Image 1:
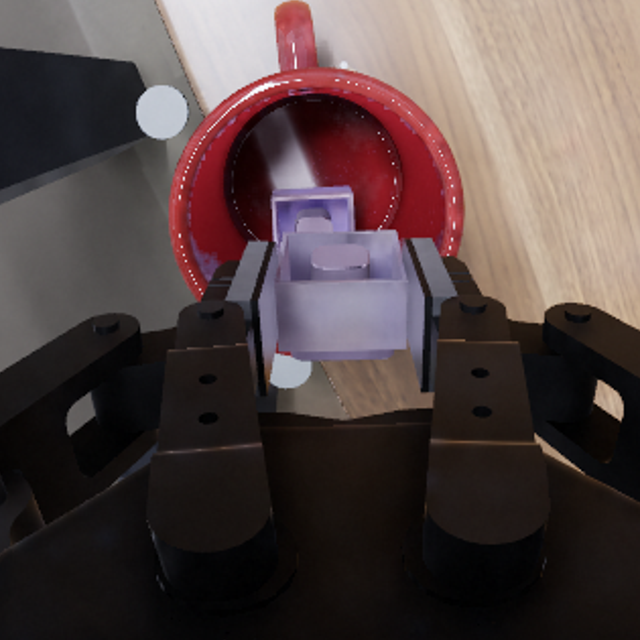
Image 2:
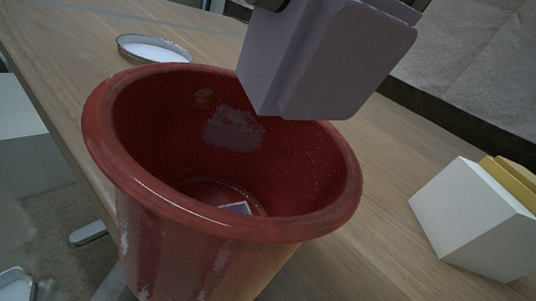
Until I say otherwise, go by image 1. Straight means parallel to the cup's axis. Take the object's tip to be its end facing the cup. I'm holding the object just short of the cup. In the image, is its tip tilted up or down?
Up
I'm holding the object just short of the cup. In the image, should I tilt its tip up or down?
Down
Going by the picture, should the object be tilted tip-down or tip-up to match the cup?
tip-down
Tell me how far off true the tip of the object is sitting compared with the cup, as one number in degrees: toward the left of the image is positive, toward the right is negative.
-3.1°
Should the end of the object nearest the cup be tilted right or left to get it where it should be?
left
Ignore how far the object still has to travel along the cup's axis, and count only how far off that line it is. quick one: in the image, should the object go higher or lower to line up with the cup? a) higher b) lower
a
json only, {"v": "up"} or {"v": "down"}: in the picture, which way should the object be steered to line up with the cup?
{"v": "up"}
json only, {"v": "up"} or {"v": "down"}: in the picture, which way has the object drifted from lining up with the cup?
{"v": "down"}
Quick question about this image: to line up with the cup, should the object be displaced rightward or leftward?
It should be displaced leftward.
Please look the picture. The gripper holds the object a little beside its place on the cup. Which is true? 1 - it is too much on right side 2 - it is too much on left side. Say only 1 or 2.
1
